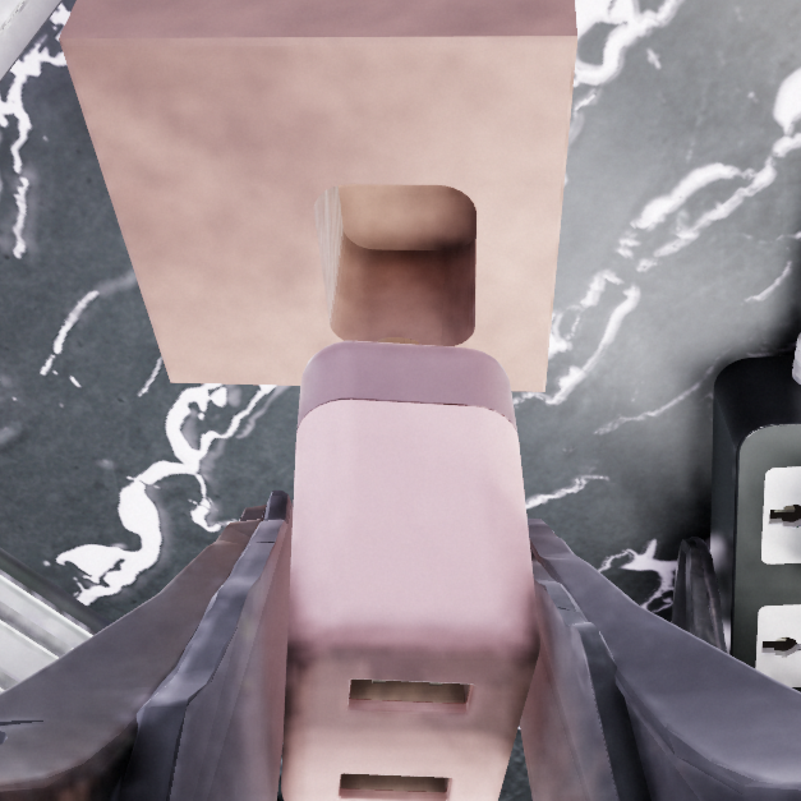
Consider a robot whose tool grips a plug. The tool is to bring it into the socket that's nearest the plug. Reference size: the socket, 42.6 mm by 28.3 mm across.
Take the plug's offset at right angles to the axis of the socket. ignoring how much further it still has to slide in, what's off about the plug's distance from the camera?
it's too close
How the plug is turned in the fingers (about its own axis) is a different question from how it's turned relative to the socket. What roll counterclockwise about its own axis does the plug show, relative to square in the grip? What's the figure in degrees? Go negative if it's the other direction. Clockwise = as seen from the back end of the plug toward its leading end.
-8
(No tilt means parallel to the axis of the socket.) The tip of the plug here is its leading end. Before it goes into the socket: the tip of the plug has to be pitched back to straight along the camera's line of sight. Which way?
Toward the lens
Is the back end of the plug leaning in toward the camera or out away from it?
toward
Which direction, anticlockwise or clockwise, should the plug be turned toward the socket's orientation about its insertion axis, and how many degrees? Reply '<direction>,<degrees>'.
anticlockwise,7
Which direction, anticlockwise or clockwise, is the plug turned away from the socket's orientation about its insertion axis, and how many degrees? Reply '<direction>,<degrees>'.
clockwise,7
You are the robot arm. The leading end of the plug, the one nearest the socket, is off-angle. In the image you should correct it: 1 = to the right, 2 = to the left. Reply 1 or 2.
1
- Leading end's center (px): [394, 372]
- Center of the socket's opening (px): [398, 272]
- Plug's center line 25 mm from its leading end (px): [396, 495]
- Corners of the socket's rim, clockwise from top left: [309, 184], [477, 185], [474, 348], [332, 345]
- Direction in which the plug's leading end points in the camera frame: [0.00, -0.61, 0.79]
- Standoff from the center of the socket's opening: 35 mm
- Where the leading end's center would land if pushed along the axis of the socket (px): [407, 215]
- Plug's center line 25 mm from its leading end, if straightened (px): [382, 515]
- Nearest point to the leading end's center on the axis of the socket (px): [384, 426]
